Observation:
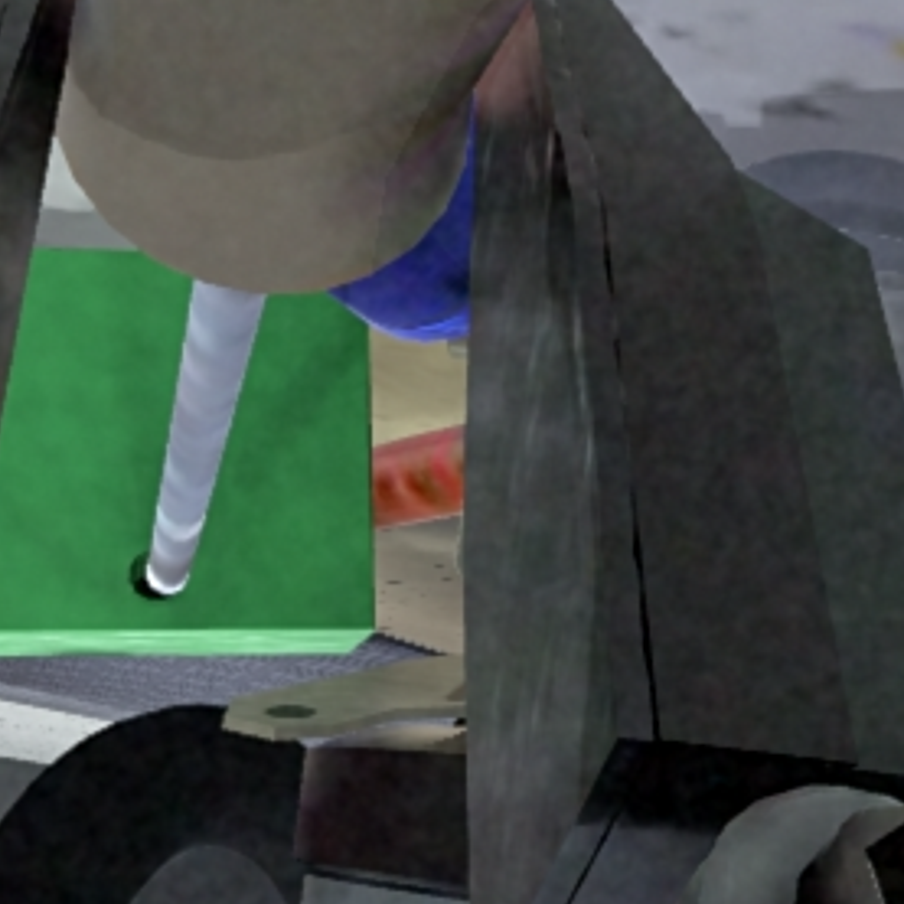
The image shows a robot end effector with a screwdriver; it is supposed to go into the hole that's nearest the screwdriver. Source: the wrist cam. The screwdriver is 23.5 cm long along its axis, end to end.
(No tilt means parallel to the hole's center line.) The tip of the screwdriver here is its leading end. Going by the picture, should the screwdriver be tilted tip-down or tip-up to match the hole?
tip-up

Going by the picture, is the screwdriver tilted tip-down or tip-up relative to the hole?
tip-down

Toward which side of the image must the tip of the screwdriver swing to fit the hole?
Right

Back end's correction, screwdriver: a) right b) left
b

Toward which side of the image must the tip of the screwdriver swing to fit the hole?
Right

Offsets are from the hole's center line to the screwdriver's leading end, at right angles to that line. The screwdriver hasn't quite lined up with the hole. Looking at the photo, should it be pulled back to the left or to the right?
It should be pulled back to the left.

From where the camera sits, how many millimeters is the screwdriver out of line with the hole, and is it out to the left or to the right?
1.6 mm, to the right

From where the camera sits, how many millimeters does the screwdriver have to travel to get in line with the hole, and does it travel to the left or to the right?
1.6 mm, to the left
